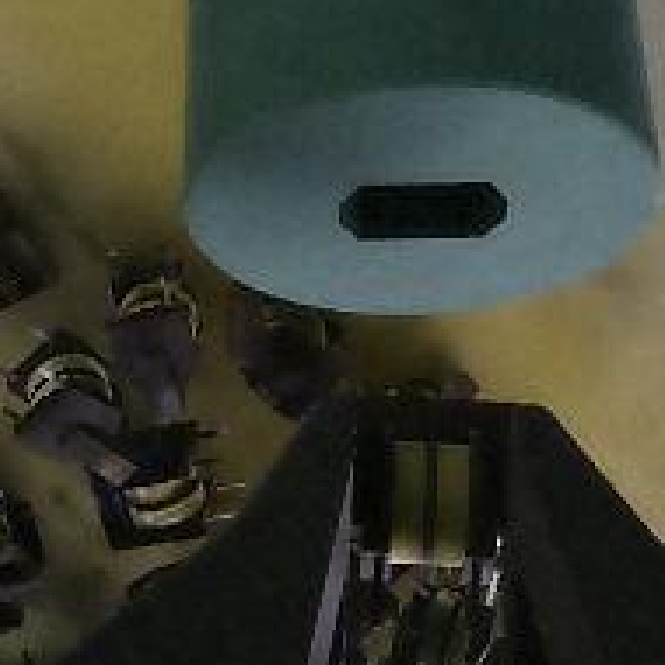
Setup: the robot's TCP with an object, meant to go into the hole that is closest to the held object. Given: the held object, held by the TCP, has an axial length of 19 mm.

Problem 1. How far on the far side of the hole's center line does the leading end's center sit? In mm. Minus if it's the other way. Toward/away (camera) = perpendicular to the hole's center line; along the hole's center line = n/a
+5.4
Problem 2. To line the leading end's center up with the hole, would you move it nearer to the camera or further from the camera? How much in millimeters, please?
Nearer, 5.4 mm
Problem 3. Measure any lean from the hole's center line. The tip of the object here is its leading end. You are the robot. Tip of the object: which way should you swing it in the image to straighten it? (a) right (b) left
b
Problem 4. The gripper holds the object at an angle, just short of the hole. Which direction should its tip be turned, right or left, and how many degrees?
Left, 5 degrees
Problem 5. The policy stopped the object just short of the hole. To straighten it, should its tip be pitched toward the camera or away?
Its tip should be pitched away from the camera.
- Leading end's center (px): (431, 403)
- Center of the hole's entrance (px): (423, 211)
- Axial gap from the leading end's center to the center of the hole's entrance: 16.5 mm
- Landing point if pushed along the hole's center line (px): (421, 238)
